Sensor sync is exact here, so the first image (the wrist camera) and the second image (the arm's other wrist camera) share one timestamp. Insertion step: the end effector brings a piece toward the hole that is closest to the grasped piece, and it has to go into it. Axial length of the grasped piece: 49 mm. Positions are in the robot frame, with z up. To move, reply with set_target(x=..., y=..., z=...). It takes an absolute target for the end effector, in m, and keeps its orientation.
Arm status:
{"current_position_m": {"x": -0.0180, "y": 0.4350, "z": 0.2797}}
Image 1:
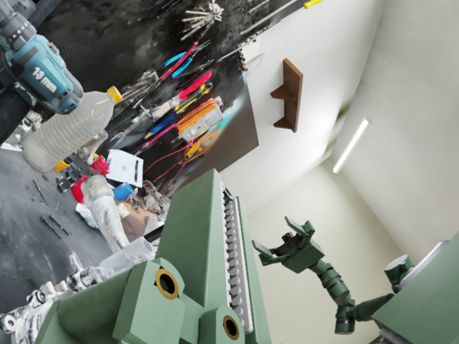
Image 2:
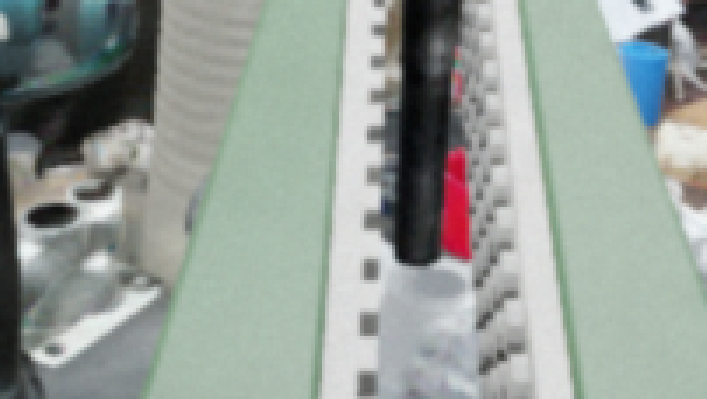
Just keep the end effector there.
set_target(x=-0.0180, y=0.4350, z=0.2797)
